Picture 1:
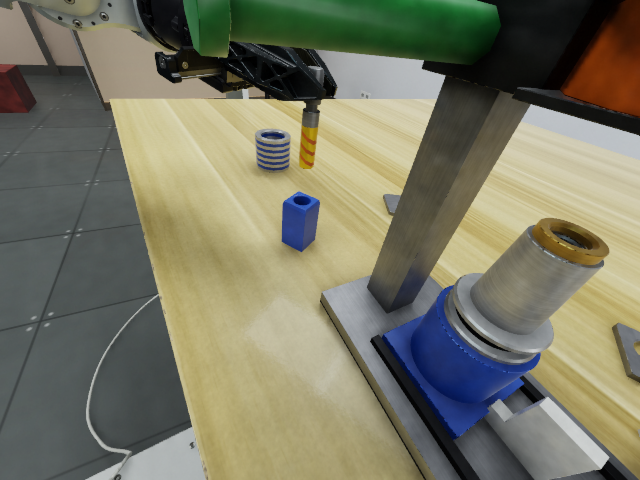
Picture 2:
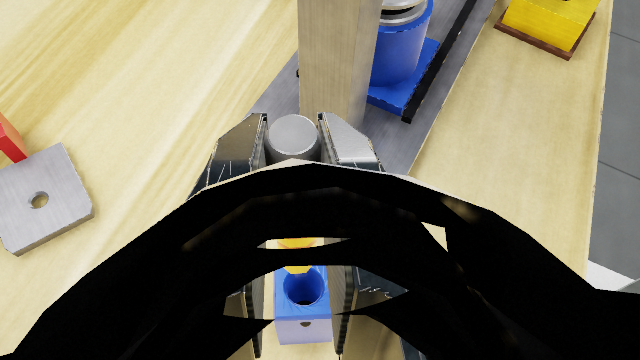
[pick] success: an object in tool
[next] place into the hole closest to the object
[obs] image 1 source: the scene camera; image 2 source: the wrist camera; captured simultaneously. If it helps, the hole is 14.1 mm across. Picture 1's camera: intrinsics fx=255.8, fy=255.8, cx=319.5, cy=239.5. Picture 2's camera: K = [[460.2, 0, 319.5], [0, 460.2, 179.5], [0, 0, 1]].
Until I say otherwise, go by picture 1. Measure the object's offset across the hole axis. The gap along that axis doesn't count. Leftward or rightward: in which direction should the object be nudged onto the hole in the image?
Leftward
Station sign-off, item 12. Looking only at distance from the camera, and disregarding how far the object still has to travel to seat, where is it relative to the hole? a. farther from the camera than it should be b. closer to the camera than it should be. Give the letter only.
a
